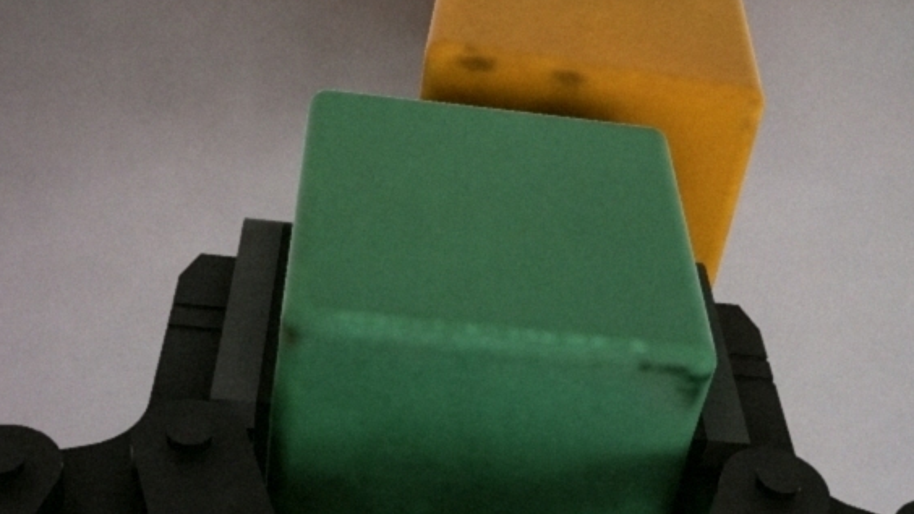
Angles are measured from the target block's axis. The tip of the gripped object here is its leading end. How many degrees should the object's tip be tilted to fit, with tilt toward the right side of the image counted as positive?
5°

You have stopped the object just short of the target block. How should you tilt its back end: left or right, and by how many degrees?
Left, 5°

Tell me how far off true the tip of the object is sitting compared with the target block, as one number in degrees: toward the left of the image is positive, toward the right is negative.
5°

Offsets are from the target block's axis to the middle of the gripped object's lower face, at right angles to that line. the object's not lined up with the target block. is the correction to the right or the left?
to the right

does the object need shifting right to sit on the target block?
yes

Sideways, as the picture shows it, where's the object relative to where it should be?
Too far left

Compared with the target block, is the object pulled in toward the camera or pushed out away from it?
Pushed out

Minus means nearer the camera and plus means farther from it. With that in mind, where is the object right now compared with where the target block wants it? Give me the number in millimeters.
+1.2 mm

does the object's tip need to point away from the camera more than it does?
yes
